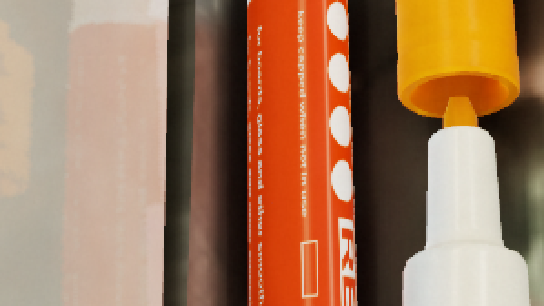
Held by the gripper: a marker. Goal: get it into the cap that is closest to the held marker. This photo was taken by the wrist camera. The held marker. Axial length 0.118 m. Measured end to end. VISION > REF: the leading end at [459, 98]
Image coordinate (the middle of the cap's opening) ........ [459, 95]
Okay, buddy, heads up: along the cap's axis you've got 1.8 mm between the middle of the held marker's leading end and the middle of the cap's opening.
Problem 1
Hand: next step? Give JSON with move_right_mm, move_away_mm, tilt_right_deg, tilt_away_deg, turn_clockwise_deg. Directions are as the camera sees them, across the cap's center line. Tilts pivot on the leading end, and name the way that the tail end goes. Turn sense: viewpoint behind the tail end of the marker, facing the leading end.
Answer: {"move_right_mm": 0.0, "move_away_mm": 3.4, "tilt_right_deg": 1, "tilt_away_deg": 3, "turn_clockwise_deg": 0}
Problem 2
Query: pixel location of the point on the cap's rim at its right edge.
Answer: [507, 93]
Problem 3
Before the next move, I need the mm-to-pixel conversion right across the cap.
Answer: 6.8
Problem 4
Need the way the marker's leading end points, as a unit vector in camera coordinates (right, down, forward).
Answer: [-0.02, -0.90, 0.44]
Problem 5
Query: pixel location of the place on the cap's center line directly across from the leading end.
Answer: [459, 107]
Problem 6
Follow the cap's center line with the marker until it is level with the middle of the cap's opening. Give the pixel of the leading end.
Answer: [458, 86]
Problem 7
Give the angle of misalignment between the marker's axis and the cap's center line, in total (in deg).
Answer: 3°
